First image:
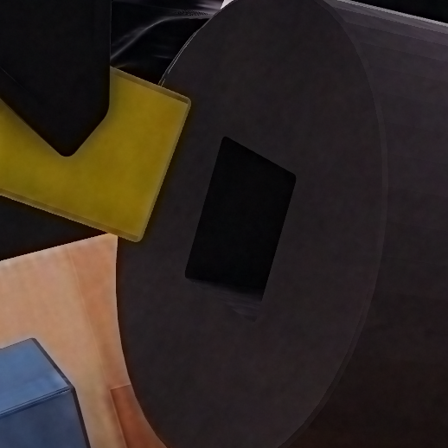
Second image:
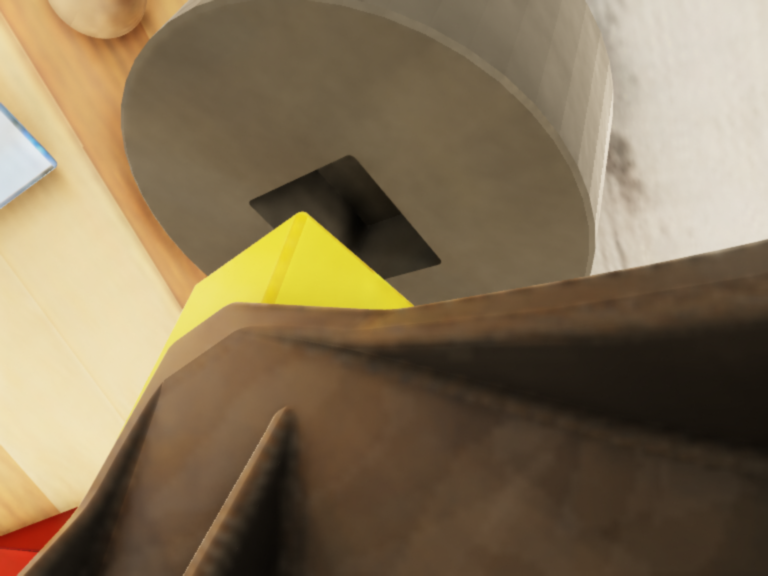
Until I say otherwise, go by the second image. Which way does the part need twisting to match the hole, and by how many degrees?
Clockwise, 6°

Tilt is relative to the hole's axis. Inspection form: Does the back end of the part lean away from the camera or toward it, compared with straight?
The back end leans 8° toward the camera.

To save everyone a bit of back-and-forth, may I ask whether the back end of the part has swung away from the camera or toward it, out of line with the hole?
Toward

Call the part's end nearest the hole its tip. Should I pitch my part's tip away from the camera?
No.

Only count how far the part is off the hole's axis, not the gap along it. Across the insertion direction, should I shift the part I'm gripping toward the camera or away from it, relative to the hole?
I should shift it away from the camera.

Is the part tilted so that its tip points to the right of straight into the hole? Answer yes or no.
no

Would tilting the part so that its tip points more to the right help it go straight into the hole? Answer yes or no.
yes
